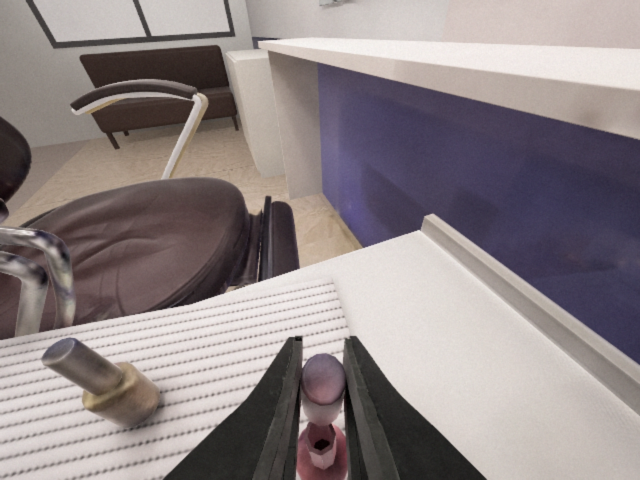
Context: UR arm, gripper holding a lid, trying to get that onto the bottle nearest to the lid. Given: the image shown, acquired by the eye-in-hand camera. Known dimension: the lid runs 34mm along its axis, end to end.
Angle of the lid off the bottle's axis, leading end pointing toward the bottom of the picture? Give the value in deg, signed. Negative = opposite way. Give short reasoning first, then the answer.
Leading end at [321, 401]
30 mm back along its center line: [323, 380]
If it were straight, that would be at [317, 369]
The difference has a component of 10.7 px toward the bottom of the picture
At about 3.3 px/mm, that's 10.7 / 3.3 = 3.2 mm
Its top leans asin(3.2 / 30) = 6° that way, so its leading end points toward the top of the picture
=> -6

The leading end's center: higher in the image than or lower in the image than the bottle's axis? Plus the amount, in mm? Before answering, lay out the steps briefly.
Leading end at [321, 401], bottle at [319, 434]
Gap along the axis ≈ 5.5 mm
Pushed straight on, it lands at [322, 405]
Its miss has a component of 29.1 px toward the top of the picture
Scale that way ≈ 2.97 px/mm
Offset = 29.1 / 2.97 = 9.8 mm
=> Higher, 9.8 mm

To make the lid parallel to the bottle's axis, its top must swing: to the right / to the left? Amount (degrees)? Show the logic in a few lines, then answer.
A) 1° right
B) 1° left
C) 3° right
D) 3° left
Leading end at [321, 401]
30 mm back along its center line: [323, 380]
If it were straight, that would be at [317, 369]
The difference has a component of 5.4 px to the right
At about 3.12 px/mm, that's 5.4 / 3.12 = 1.7 mm
Its top leans asin(1.7 / 30) = 3° that way, so its leading end points to the left
=> D
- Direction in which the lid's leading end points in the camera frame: [-0.01, 0.69, 0.73]
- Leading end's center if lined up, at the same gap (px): [319, 431]
